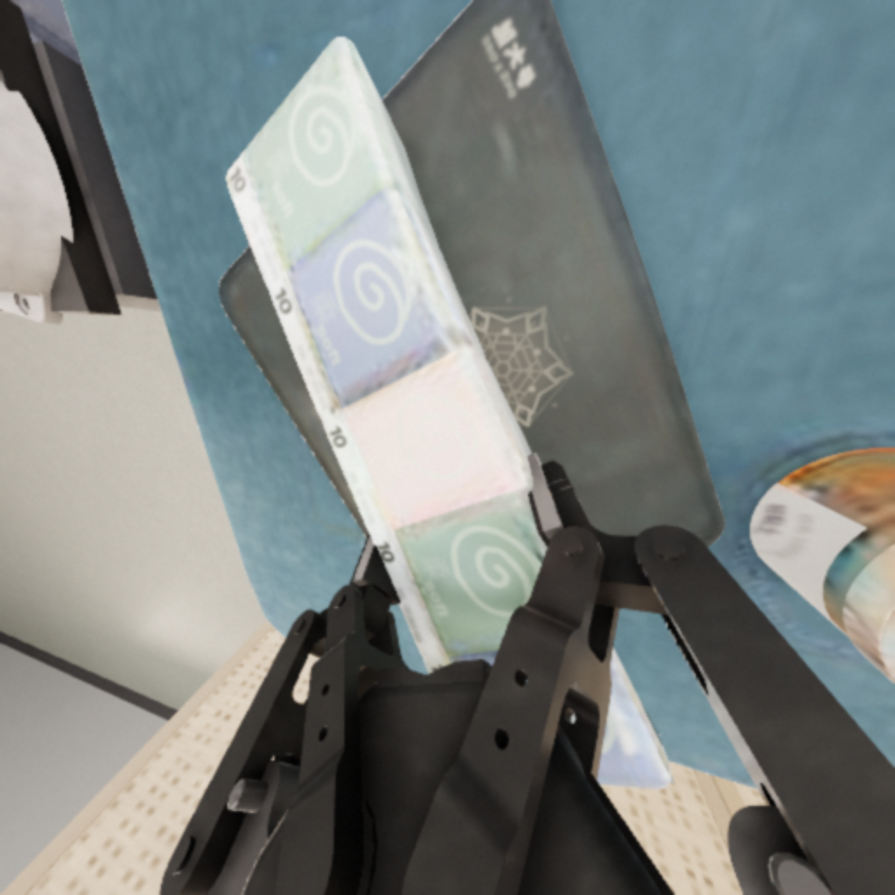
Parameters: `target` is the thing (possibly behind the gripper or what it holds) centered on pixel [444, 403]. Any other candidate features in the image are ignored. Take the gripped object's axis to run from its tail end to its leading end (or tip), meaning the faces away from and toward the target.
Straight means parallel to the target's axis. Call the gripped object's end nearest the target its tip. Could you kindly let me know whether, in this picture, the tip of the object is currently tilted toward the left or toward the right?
The tip is tilted toward the right.
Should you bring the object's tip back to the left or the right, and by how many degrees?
The left, 5.3°
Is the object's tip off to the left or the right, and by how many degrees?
The right, 5.3°
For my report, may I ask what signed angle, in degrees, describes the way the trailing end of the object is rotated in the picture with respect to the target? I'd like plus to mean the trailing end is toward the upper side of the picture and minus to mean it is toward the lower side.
+9.7°
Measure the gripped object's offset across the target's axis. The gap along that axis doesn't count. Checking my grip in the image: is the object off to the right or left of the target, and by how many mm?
Right, 11 mm
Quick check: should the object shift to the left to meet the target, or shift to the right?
It should shift to the left.
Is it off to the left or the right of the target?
right
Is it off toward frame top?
No
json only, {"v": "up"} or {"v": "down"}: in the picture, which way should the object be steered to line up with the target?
{"v": "up"}
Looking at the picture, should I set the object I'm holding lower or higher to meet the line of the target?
higher
